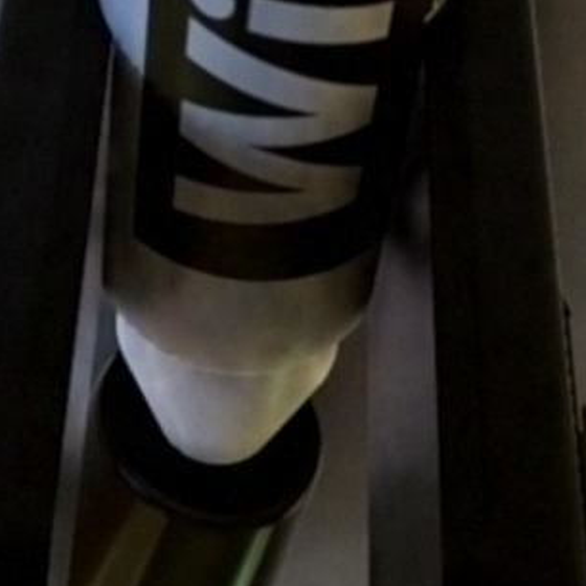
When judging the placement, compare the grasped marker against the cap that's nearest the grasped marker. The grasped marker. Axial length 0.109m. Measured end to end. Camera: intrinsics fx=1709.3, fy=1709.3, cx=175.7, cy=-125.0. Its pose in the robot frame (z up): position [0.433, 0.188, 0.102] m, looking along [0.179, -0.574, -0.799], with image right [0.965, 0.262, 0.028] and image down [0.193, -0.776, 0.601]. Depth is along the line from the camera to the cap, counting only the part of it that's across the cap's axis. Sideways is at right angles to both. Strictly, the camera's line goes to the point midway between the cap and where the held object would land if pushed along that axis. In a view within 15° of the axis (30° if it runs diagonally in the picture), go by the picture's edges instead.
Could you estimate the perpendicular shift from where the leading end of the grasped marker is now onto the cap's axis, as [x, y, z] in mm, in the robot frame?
[0.2, 0.0, -0.7]
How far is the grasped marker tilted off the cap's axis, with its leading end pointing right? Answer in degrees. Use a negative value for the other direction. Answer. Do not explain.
+9.8
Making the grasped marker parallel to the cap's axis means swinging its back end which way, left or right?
right
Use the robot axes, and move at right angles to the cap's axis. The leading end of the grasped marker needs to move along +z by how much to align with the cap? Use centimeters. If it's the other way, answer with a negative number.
-0.07
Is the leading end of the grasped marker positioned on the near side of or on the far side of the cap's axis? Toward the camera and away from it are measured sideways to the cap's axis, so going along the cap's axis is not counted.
near side
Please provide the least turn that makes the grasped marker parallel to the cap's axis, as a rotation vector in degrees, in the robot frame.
[-3, 0, -12]
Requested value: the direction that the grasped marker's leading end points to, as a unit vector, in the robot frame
[0.21, -0.98, -0.04]
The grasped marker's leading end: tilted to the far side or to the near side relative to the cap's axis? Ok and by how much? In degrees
7.1 degrees to the far side
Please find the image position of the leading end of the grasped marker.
(216, 411)
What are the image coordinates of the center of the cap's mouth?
(211, 418)
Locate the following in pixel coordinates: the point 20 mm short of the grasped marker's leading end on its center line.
(240, 223)
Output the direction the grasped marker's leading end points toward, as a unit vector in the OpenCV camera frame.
[-0.06, 0.77, 0.63]
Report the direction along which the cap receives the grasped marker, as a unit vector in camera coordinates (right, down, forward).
[-0.26, 0.78, 0.57]
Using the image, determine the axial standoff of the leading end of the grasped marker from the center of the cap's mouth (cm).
0.18
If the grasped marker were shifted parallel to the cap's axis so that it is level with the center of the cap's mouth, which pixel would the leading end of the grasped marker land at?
(209, 426)
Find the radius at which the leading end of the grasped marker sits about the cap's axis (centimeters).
0.07
